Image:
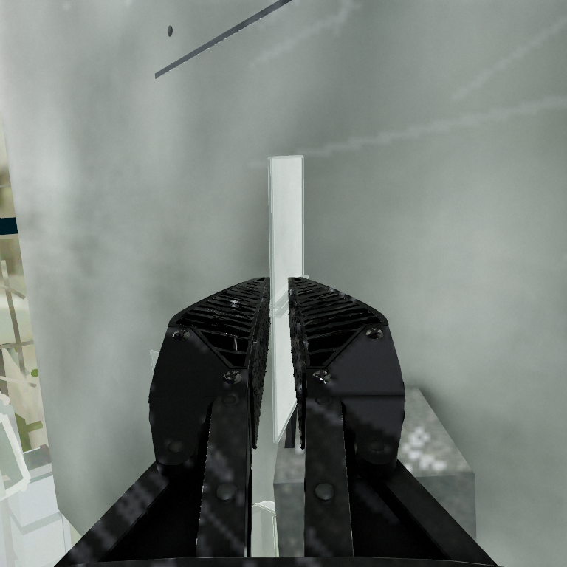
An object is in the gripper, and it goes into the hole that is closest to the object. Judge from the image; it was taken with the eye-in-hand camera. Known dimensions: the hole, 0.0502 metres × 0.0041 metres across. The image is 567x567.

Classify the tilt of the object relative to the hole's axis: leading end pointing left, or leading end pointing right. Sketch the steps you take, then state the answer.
Leading end at (290, 413)
50 mm back along its center line: (289, 303)
If it were straight, that would be at (281, 299)
The difference has a component of 7.2 px right
At about 2.42 px/mm, that's 7.2 / 2.42 = 3.0 mm
Its back end leans asin(3.0 / 50) = 3° that way, so its leading end points left
Answer: Left

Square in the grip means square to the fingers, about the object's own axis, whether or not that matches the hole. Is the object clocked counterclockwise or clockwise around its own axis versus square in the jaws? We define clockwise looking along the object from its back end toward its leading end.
Clockwise

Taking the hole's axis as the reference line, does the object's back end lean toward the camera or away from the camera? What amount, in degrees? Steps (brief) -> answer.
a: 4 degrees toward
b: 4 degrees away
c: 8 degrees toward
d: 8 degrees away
If it were straight, the object would be seen about 68° from end-on
It's seen about 60° from end-on
Its back end leans 68 - 60 = 8° toward the camera, so its leading end points away from the camera
Answer: c

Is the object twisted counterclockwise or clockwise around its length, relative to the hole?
Clockwise

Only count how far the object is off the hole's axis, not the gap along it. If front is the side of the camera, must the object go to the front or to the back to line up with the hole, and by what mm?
To the back, 5.1 mm.

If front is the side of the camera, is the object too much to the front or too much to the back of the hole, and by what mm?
Too much to the front, 5.1 mm.

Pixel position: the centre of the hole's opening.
(291, 422)

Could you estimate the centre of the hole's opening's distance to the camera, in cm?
22.7 cm

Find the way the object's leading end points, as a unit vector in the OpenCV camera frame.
[0.01, 0.97, 0.26]

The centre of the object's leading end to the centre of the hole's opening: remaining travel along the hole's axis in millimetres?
6.0 mm

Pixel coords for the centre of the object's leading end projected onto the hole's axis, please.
(290, 409)

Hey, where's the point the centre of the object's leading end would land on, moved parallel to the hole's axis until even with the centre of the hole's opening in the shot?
(291, 427)
